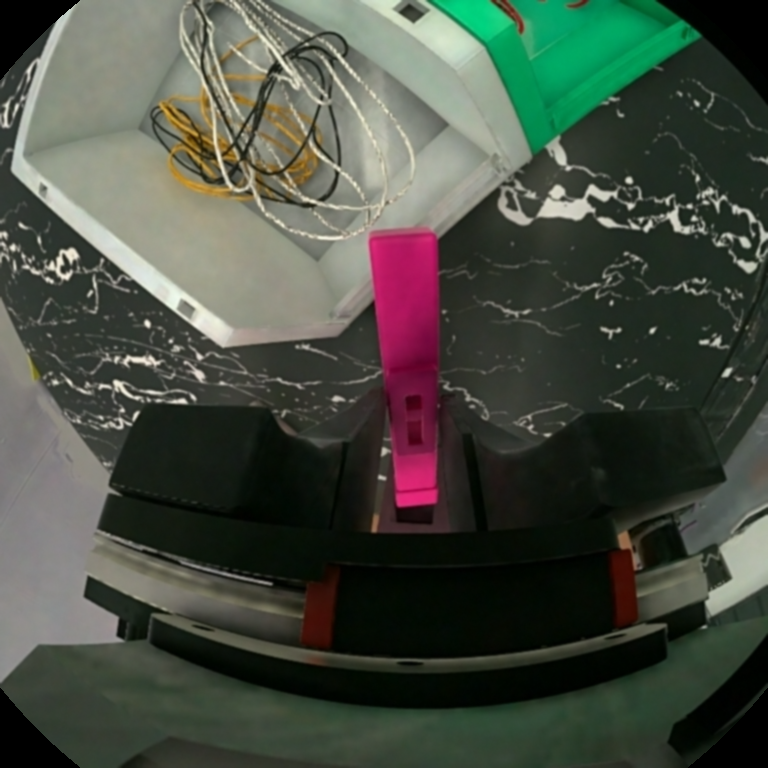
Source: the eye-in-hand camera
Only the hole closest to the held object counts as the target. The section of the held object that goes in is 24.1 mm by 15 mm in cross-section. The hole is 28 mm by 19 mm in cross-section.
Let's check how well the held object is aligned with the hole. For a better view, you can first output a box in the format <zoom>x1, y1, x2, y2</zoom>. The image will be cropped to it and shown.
<zoom>340, 380, 530, 570</zoom>
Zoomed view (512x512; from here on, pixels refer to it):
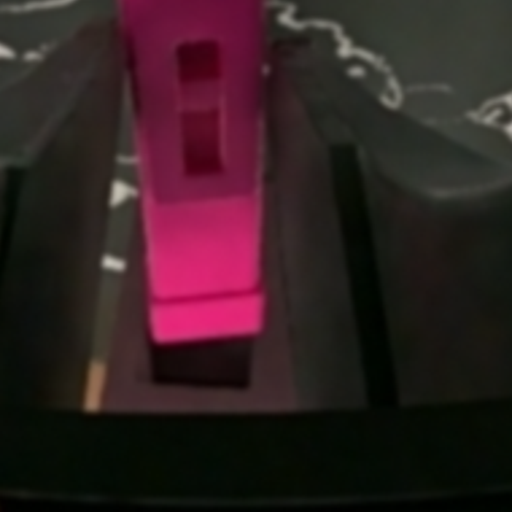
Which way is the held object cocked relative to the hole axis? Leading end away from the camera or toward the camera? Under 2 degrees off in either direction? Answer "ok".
ok
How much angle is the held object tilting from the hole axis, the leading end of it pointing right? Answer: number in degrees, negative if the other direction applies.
-1
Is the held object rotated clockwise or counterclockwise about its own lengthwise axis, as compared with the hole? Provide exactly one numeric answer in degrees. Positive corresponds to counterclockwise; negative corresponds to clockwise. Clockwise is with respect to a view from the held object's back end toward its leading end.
11
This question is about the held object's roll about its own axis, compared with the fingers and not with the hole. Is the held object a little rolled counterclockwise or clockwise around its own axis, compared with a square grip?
Counterclockwise
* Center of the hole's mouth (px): x=195, y=352
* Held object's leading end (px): x=205, y=311
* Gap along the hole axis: 19.4 mm
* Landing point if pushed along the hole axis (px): x=206, y=352
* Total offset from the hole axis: 2.8 mm
